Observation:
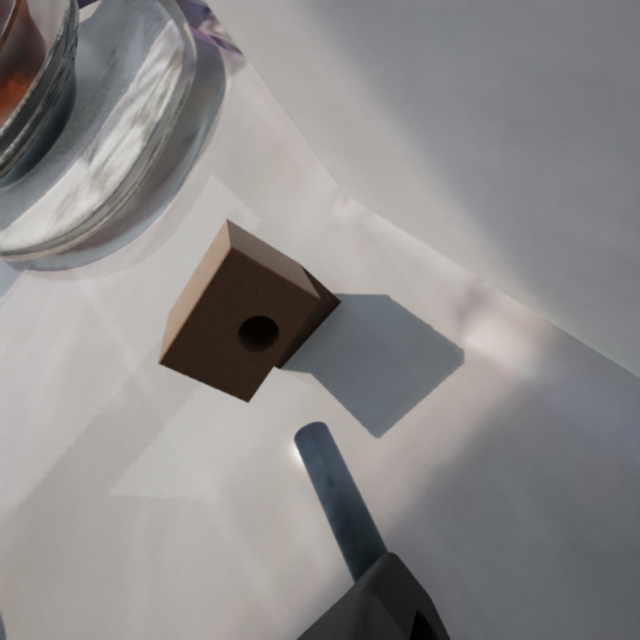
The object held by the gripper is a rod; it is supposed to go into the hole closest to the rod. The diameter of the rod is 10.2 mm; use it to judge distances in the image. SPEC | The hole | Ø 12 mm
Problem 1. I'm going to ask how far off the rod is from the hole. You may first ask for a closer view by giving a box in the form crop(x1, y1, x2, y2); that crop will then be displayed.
crop(100, 270, 430, 600)
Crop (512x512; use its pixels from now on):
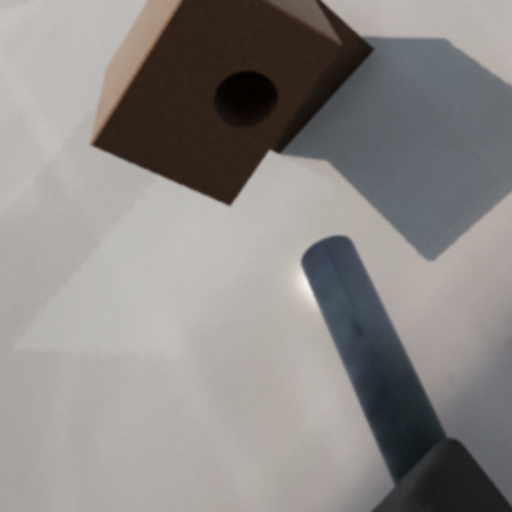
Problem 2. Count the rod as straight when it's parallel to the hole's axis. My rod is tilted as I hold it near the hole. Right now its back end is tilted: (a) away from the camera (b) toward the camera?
a
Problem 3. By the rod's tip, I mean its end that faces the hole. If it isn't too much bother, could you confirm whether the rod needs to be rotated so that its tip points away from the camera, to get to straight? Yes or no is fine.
Yes
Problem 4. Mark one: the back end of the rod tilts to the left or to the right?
right
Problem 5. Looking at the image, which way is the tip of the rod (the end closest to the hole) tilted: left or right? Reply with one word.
left
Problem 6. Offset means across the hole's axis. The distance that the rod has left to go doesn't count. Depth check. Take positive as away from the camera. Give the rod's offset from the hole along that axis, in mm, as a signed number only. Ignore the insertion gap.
+24.0
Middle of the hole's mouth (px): x=246, y=100
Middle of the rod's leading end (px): x=324, y=249
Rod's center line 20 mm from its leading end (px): x=371, y=351
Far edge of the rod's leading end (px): x=326, y=261
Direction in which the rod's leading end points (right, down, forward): [-0.40, -0.70, 0.60]
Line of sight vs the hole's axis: 26°
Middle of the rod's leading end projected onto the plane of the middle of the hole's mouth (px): x=307, y=192
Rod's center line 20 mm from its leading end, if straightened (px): x=350, y=328
